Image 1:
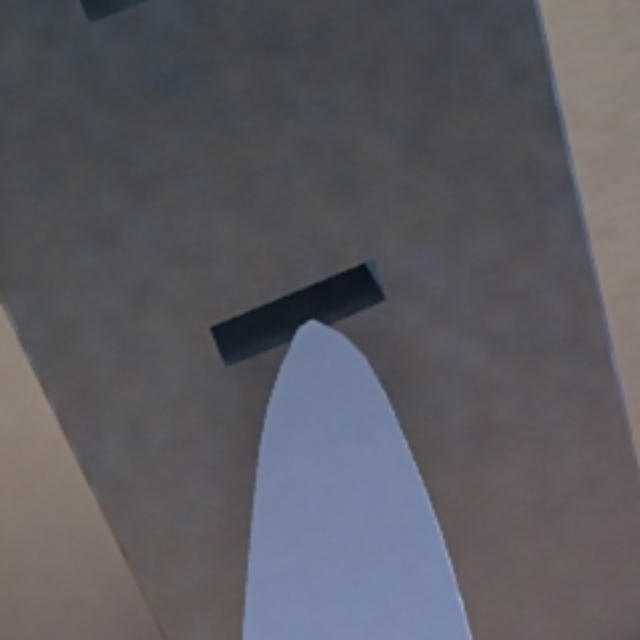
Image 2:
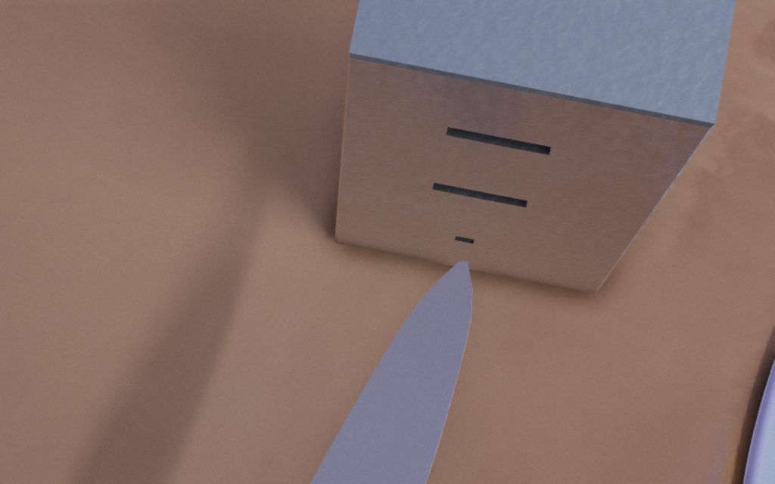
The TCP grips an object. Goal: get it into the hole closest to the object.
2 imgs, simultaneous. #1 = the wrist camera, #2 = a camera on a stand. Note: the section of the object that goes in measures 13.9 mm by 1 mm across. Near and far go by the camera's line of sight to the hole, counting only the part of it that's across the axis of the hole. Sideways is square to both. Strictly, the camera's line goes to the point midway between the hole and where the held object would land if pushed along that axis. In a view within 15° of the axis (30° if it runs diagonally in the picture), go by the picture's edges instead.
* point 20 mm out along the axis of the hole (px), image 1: (357, 423)
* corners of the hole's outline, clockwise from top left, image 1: (209, 327), (374, 258), (387, 301), (225, 368)
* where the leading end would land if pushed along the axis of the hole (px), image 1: (265, 241)

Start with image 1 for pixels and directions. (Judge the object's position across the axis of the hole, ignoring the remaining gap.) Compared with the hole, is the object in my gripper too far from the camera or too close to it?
It's too close to the camera.
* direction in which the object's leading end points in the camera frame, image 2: [0.39, -0.89, 0.25]
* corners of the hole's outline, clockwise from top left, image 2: (433, 182), (528, 201), (525, 207), (432, 189)
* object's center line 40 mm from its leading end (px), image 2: (383, 455)
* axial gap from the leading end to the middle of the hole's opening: 15.6 mm
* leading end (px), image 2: (465, 261)
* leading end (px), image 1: (309, 324)
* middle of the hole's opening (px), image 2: (480, 195)
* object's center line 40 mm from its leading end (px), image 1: (347, 601)
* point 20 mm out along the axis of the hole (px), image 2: (461, 294)
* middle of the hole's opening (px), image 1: (299, 314)
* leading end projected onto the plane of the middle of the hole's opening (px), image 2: (479, 182)

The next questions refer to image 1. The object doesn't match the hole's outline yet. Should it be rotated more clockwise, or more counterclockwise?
It should be rotated more clockwise.

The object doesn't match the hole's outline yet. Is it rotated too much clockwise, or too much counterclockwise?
It's rotated too much counterclockwise.
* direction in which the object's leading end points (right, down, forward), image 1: [-0.10, -0.68, 0.72]

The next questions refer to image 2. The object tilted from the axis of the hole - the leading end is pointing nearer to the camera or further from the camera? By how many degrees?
further, 3.2°
